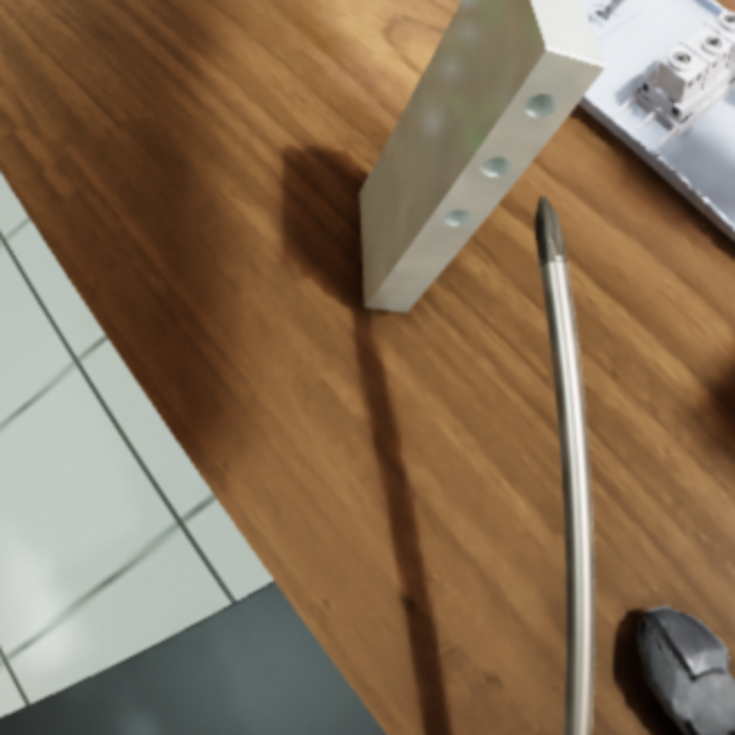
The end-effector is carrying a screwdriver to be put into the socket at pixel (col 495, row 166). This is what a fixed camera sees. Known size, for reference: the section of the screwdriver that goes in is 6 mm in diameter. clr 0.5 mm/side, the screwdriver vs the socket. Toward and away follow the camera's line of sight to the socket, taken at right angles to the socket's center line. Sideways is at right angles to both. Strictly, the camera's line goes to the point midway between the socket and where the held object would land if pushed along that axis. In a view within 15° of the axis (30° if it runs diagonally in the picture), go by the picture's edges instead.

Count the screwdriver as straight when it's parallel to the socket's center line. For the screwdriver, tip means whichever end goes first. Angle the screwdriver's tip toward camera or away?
away
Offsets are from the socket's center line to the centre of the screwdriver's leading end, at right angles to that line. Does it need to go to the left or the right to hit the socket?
left
